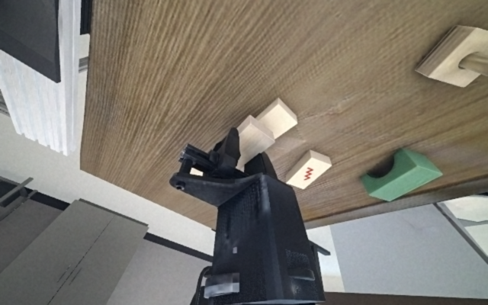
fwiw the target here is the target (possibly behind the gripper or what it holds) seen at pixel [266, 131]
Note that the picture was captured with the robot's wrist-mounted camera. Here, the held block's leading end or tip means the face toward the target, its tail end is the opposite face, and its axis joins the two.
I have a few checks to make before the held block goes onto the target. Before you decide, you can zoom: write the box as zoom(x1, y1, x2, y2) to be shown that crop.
zoom(140, 30, 320, 210)
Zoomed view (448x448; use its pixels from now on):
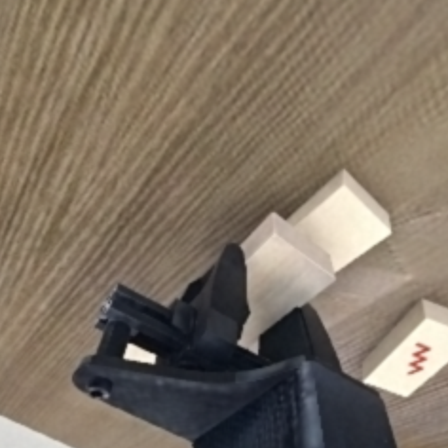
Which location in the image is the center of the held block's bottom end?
(251, 281)
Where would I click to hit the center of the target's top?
(313, 253)
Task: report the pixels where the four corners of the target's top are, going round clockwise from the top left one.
(243, 270), (343, 183), (394, 233), (290, 305)
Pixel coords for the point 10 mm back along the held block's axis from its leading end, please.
(251, 298)
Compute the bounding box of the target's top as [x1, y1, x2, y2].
[243, 183, 394, 305]
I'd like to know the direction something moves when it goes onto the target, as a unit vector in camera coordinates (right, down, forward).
[0.15, -0.69, 0.71]
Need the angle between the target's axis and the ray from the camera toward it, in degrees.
36°
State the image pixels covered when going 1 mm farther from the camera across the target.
1.9
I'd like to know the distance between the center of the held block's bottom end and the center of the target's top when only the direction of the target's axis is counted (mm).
21.2 mm
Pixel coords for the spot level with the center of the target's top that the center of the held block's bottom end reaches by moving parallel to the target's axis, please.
(258, 250)
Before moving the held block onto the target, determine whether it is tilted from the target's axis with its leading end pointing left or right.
Left
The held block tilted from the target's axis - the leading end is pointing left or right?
Left
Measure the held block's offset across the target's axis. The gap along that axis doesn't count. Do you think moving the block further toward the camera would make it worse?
No
